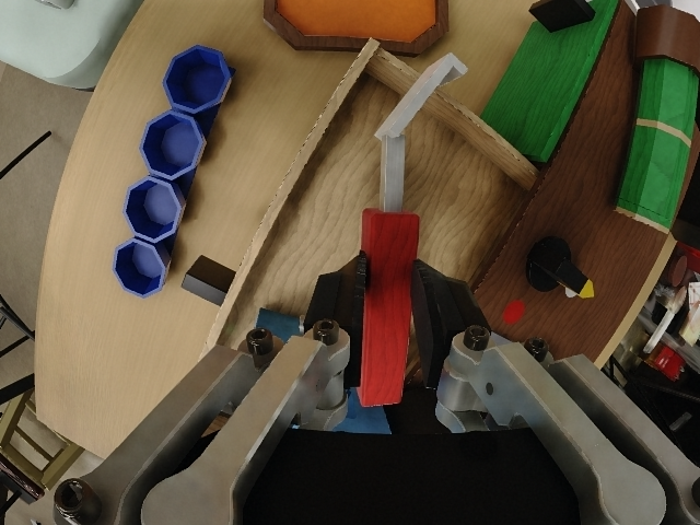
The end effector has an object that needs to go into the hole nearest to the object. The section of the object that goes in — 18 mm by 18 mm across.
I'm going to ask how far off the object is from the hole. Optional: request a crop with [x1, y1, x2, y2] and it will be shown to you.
[280, 230, 520, 470]
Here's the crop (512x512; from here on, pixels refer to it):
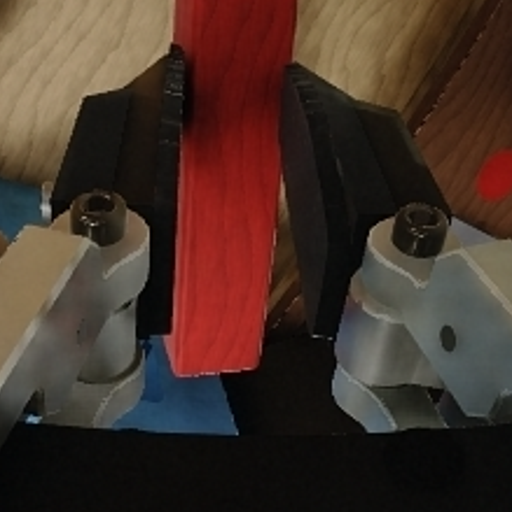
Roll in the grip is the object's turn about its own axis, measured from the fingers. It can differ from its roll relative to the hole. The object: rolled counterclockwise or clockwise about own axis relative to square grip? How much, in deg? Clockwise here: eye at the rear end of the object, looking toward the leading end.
12° counterclockwise
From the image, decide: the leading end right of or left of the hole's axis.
right
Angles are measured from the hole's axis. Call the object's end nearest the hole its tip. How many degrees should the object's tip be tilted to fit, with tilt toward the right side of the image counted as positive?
-19°
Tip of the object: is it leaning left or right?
Right.
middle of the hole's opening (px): (113, 362)
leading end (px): (208, 351)
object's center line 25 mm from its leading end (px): (216, 252)
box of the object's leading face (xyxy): [159, 323, 260, 381]
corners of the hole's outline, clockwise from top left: (64, 322), (151, 340), (165, 404), (68, 386)
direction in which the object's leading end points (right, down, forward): [-0.03, 0.96, 0.27]
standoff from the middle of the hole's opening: 11.4 mm
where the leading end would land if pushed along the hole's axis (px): (187, 388)
